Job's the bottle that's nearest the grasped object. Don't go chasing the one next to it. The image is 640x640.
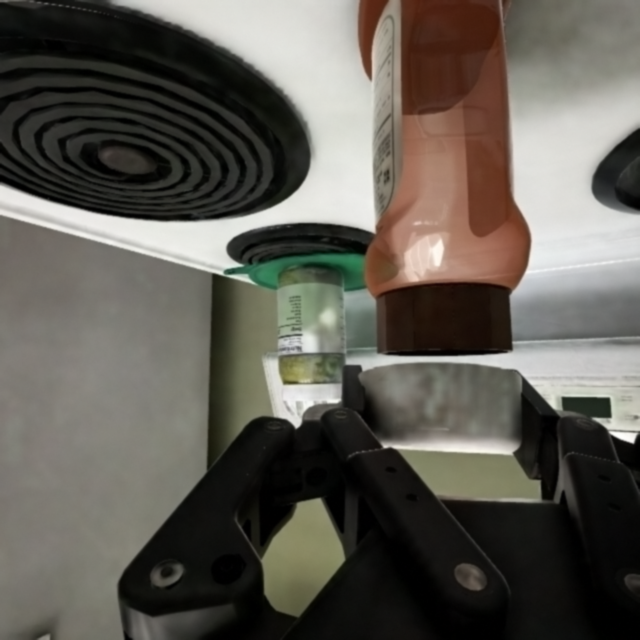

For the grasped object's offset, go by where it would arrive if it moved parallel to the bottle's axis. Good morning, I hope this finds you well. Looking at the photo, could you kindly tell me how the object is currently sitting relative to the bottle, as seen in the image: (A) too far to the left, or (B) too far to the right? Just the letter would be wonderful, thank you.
A
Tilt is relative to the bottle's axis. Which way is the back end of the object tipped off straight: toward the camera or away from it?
The back end is tipped toward the camera.
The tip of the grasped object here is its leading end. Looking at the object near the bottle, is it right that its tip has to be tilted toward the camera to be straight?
Yes
